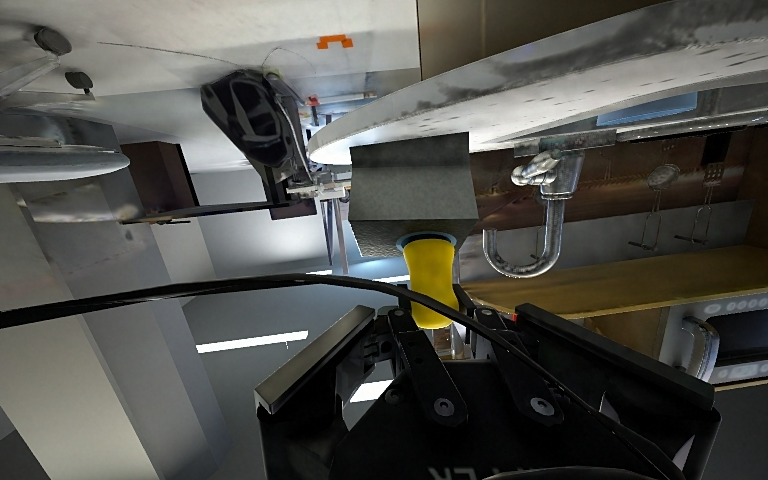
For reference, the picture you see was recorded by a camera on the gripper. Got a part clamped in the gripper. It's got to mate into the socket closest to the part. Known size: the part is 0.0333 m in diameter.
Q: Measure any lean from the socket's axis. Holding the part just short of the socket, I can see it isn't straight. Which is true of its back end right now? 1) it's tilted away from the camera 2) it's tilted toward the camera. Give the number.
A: 1

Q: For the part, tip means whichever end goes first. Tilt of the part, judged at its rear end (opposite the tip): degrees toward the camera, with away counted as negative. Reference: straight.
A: -4°
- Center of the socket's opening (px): (425, 244)
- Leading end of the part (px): (427, 246)
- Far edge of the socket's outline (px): (426, 253)
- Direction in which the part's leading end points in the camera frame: [0.00, -0.94, 0.35]
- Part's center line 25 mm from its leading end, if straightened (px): (430, 283)
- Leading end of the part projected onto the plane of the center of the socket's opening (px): (427, 242)
